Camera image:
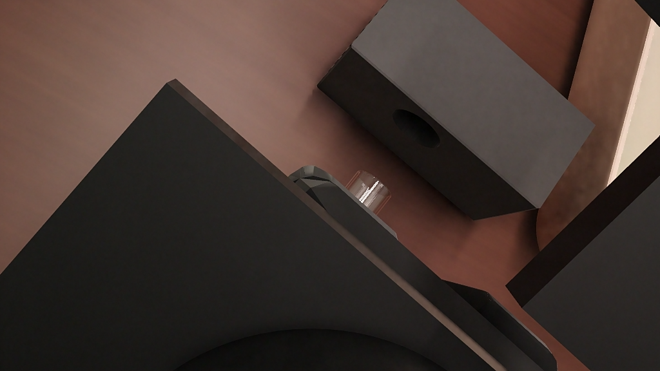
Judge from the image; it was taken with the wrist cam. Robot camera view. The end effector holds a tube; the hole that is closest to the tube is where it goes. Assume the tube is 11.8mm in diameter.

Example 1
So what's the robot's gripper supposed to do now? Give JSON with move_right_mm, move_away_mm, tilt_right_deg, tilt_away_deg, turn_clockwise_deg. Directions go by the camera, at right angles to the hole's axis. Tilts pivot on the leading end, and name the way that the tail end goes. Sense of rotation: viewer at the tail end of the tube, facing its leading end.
{"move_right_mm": -0.1, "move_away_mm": 0.2, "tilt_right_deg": 1, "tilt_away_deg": 0, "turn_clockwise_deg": 0}
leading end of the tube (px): [374, 183]
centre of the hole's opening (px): [415, 128]
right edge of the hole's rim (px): [438, 146]
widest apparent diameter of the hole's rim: 57 px
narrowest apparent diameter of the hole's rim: 23 px
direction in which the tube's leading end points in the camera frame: [0.61, -0.75, 0.26]
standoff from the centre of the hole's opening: 21.0 mm
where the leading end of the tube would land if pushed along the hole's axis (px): [416, 128]
